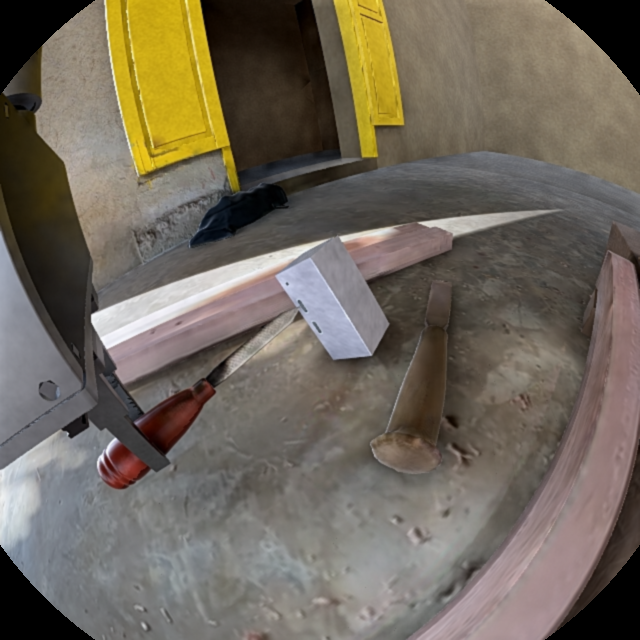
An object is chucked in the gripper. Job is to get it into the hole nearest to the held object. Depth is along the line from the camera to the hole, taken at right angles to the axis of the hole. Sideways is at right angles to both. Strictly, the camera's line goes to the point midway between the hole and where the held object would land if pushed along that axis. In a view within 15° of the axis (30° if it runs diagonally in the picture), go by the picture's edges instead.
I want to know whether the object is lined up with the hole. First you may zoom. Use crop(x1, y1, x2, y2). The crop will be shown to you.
crop(230, 260, 330, 360)
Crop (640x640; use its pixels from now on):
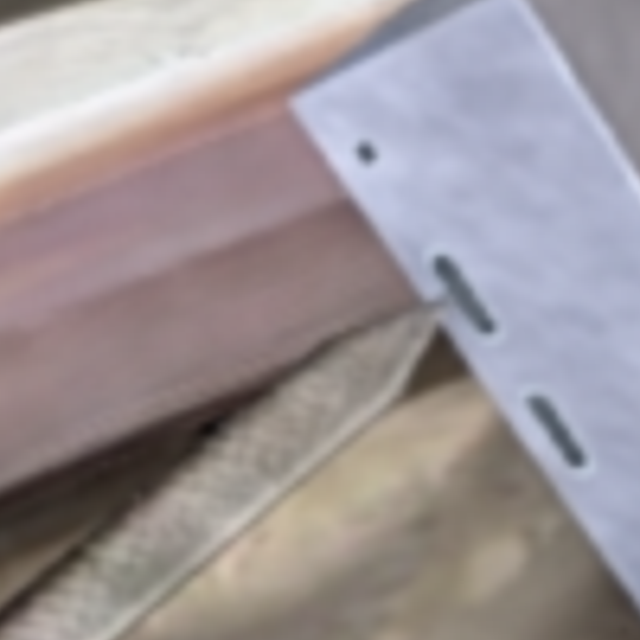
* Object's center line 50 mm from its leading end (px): [129, 568]
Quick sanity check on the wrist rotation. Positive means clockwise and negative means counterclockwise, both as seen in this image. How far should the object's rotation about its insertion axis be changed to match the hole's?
12°
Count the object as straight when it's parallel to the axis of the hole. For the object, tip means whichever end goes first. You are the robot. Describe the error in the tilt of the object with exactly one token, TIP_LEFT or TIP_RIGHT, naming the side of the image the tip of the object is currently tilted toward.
TIP_RIGHT
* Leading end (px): [446, 301]
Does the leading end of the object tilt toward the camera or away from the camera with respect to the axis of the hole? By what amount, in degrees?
Toward, 14°
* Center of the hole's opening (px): [464, 296]
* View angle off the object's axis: 67°
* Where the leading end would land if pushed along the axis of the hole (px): [453, 293]
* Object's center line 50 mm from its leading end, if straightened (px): [184, 575]
